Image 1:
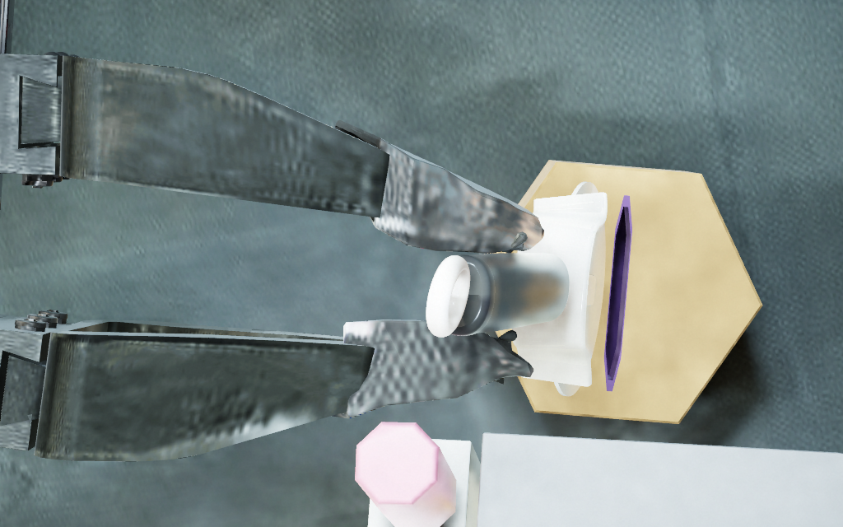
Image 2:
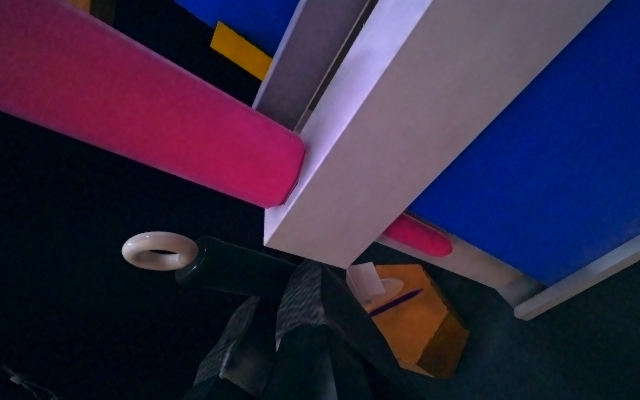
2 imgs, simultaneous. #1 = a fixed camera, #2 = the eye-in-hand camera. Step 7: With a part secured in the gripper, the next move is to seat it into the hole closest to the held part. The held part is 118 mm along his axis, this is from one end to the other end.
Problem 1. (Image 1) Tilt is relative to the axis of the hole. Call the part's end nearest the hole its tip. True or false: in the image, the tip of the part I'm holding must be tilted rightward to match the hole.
False

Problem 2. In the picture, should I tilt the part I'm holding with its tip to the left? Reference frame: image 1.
Yes

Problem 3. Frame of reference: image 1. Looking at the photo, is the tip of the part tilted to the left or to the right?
To the right.

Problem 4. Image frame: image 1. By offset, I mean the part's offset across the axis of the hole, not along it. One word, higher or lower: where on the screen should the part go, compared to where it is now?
lower

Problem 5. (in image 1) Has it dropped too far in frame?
No

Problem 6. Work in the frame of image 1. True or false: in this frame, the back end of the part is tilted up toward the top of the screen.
True

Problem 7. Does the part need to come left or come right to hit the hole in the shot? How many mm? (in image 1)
Right, 4.6 mm

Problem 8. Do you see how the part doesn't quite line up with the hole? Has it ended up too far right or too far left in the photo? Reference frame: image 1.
It's ended up too far left.
